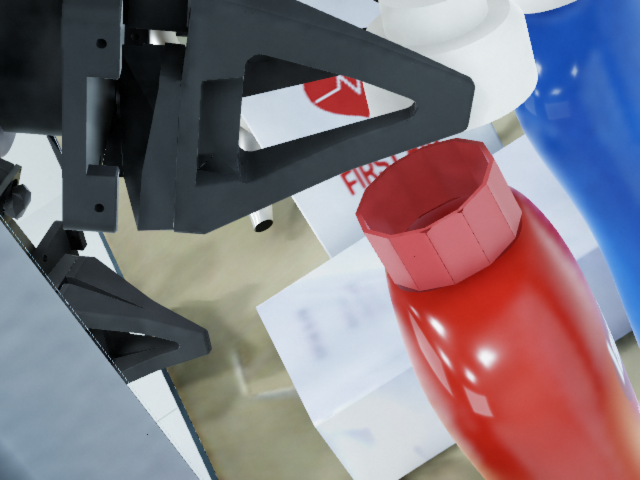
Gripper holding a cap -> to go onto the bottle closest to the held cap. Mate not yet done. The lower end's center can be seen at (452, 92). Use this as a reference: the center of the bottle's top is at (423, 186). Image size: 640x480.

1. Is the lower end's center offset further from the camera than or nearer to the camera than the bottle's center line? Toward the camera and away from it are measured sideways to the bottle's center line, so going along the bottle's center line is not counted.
Further
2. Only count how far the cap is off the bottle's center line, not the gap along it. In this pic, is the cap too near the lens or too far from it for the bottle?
Too far
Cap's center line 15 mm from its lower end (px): (441, 44)
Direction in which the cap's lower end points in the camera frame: [0.25, 0.80, 0.55]
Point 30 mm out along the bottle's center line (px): (374, 99)
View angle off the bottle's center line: 59 degrees
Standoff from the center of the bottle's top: 10.2 mm
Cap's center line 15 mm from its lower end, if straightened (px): (430, 48)
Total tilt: 13 degrees
